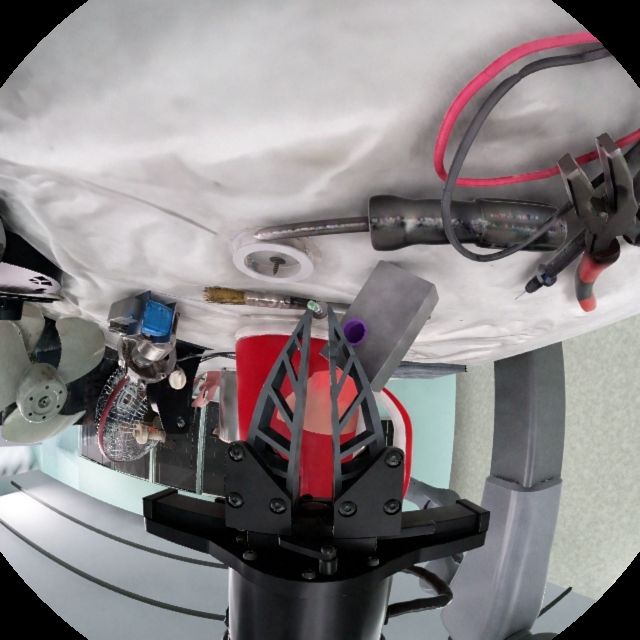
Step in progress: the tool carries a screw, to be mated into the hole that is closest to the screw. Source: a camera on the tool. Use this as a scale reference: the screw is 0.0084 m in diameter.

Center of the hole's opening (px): x=353, y=331
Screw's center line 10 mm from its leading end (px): x=309, y=303
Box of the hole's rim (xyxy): [343, 320, 364, 342]
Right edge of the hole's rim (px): x=364, y=330
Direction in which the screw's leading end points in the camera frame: [0.54, 0.32, 0.78]
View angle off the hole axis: 27°
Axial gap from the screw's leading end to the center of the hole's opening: 24.8 mm
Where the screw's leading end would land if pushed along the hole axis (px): x=345, y=327
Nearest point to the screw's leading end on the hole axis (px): x=331, y=317
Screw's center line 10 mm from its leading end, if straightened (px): x=310, y=304

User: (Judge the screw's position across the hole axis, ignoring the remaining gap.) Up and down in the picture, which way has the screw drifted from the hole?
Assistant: Up

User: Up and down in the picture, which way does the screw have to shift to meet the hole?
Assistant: Down

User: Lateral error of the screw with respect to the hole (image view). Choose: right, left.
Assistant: Left

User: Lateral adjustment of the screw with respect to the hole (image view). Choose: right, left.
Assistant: Right

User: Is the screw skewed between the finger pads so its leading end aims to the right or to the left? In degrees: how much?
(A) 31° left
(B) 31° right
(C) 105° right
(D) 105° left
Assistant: B
